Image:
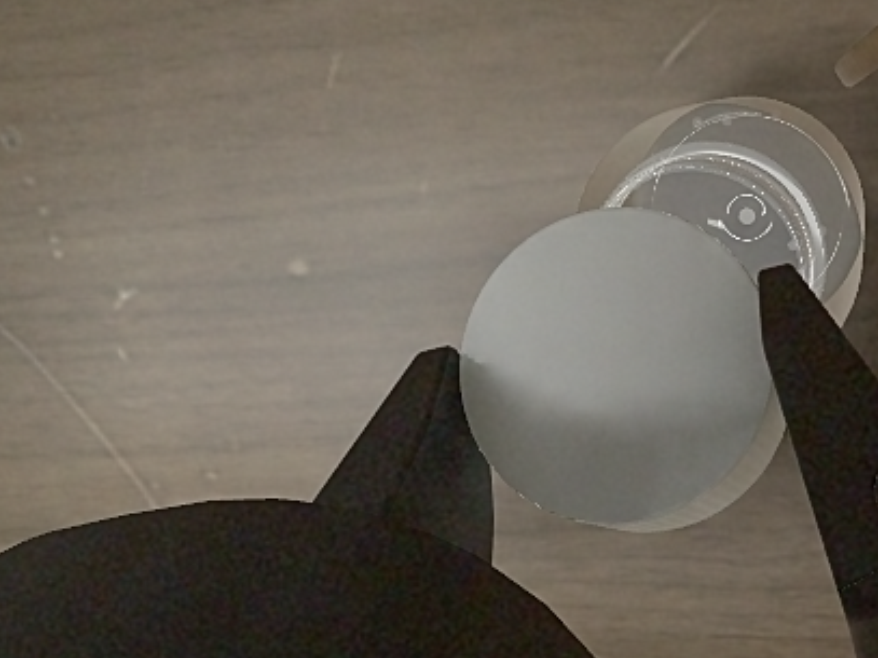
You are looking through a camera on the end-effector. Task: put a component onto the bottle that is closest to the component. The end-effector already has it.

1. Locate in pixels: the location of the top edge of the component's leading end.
(657, 244)
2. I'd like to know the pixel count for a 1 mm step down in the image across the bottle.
7.4
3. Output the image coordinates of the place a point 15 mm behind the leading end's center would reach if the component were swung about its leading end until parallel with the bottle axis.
(625, 417)
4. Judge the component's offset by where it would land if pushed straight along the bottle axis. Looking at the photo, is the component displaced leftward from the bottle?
Yes
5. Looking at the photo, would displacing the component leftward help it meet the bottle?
No
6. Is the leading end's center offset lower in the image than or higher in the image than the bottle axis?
lower
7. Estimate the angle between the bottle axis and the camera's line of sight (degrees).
12 deg
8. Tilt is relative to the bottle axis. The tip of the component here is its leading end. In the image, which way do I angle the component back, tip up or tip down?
Tip up
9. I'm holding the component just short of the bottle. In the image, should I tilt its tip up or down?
Up
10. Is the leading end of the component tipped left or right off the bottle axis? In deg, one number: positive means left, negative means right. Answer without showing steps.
-3
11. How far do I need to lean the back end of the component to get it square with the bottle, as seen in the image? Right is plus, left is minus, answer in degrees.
3°
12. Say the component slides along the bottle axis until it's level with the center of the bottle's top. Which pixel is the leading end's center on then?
(664, 361)
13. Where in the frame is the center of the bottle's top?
(693, 278)
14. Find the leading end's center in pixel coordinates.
(647, 385)
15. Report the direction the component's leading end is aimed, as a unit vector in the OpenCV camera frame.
[0.13, 0.16, 0.98]
